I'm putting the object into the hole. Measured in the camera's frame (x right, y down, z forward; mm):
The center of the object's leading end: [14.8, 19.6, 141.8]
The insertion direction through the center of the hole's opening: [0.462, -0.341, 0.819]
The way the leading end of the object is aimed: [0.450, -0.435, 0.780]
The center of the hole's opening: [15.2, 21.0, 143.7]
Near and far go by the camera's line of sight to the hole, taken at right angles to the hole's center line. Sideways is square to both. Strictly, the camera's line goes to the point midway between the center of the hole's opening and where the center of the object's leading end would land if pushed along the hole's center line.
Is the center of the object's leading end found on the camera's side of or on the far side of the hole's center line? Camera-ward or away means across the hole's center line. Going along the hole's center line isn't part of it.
camera's side
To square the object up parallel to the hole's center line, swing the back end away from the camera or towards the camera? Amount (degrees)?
towards, 5 degrees
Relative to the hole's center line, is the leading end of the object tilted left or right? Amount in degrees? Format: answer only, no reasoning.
left, 4 degrees
